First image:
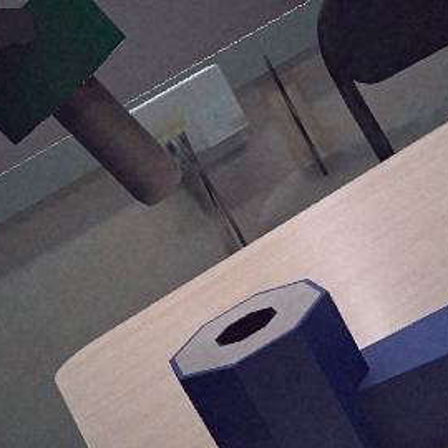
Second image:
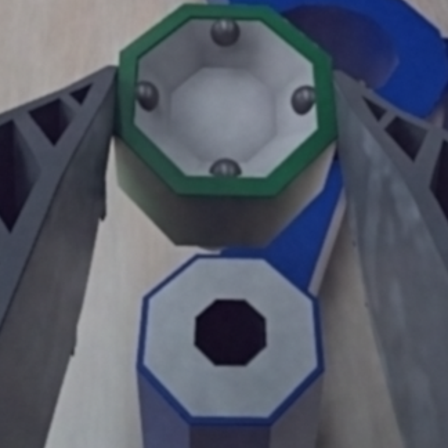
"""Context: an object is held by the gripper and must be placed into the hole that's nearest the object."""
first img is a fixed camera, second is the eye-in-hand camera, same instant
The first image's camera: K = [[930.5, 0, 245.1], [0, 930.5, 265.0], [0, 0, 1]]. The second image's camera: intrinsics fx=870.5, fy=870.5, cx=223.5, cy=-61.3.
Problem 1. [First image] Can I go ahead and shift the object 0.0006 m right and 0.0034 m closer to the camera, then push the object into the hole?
Not yet. Swing the object's upper end 15° right and 4° farther from the camera, pivoting on its bottom. Then make that move, and push it straight in.
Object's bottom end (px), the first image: (166, 190)
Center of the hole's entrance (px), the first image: (245, 326)
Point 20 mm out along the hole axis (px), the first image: (200, 246)
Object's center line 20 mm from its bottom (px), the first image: (97, 120)
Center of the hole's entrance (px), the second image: (230, 331)
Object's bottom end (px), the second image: (212, 224)
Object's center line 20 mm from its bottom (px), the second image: (217, 173)
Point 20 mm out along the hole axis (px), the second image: (231, 269)
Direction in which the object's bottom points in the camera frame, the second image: [-0.05, 0.65, 0.76]
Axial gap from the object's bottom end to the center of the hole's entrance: 0.0331 m
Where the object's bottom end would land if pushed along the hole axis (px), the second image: (212, 333)
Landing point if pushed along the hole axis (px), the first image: (240, 323)
